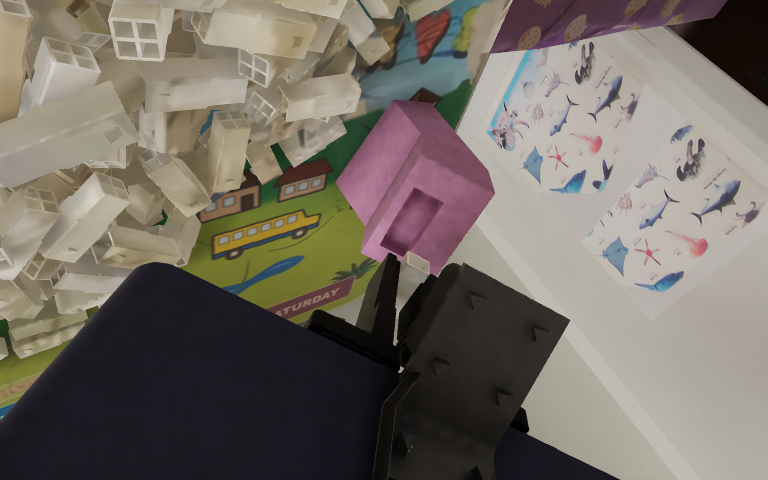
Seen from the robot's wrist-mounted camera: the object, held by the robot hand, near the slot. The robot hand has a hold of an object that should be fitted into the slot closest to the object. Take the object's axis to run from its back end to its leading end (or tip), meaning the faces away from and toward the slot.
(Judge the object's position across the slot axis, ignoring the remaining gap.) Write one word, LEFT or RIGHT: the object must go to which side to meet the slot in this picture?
RIGHT

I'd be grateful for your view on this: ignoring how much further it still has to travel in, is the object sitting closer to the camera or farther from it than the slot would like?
farther

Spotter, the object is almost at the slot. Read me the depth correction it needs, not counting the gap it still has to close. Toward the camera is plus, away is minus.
+14 mm

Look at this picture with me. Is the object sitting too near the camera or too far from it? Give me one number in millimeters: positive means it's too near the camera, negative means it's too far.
-14 mm
